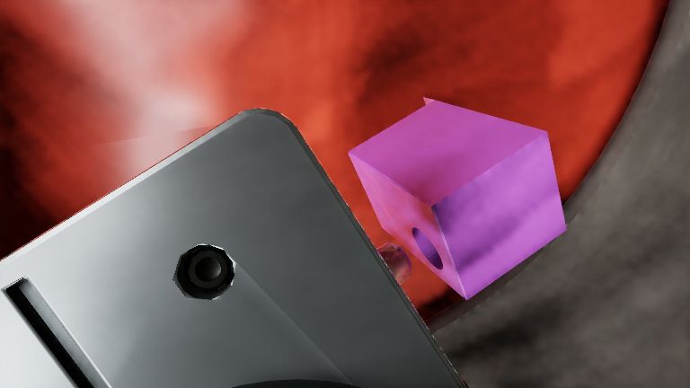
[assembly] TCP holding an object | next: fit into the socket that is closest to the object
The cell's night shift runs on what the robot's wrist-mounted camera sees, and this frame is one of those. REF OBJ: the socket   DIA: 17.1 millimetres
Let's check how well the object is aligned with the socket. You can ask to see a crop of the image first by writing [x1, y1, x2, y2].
[370, 170, 480, 280]
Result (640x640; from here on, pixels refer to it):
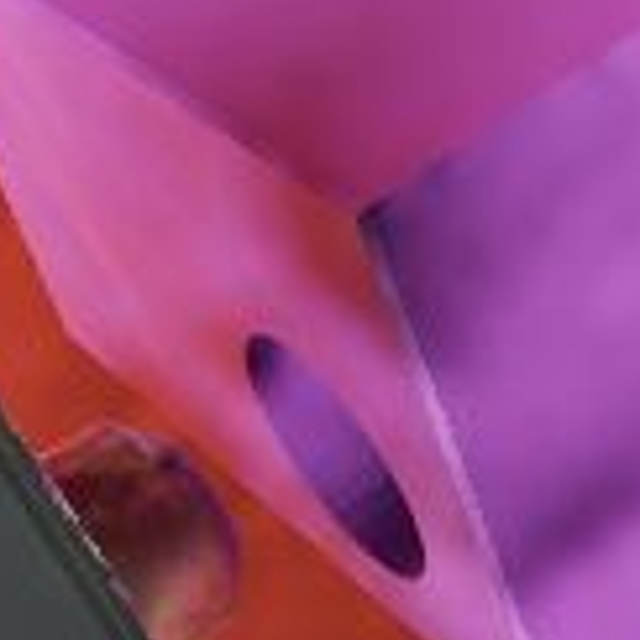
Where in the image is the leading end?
(210, 491)
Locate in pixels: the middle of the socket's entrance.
(332, 456)
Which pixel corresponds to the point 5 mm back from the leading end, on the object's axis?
(138, 538)
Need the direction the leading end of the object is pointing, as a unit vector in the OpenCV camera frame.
[0.84, -0.52, 0.16]
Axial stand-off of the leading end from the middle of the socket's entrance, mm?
7.7 mm
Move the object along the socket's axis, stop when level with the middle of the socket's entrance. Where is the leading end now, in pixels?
(318, 419)
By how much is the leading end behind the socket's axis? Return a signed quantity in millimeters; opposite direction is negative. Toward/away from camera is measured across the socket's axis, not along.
-2.1
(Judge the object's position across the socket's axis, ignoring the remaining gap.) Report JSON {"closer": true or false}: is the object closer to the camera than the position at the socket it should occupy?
{"closer": true}
